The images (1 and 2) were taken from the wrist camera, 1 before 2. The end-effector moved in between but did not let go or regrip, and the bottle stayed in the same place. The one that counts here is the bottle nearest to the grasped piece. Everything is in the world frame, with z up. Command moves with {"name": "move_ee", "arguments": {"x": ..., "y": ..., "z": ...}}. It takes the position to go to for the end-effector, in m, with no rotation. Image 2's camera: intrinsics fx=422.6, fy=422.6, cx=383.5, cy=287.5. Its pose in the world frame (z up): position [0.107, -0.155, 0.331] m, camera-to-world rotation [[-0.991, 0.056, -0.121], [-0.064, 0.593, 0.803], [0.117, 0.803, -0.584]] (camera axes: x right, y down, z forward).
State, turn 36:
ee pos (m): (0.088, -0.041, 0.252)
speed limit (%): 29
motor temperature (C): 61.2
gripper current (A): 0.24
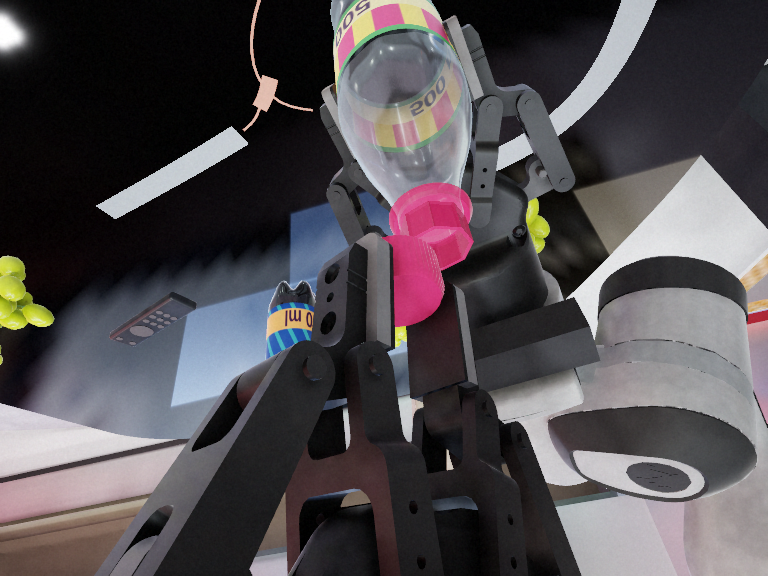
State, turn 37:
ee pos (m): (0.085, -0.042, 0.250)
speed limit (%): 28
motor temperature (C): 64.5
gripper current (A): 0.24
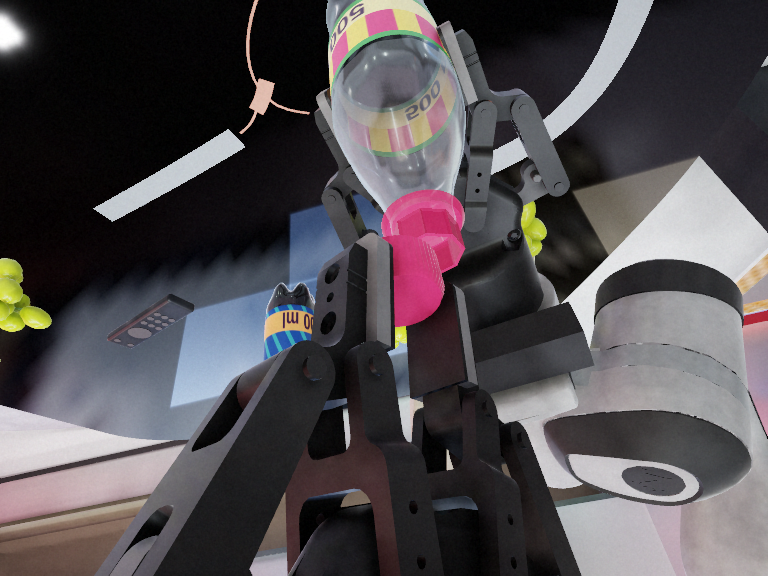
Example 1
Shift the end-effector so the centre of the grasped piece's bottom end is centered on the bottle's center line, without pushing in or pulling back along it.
{"name": "move_ee", "arguments": {"x": 0.071, "y": -0.042, "z": 0.250}}
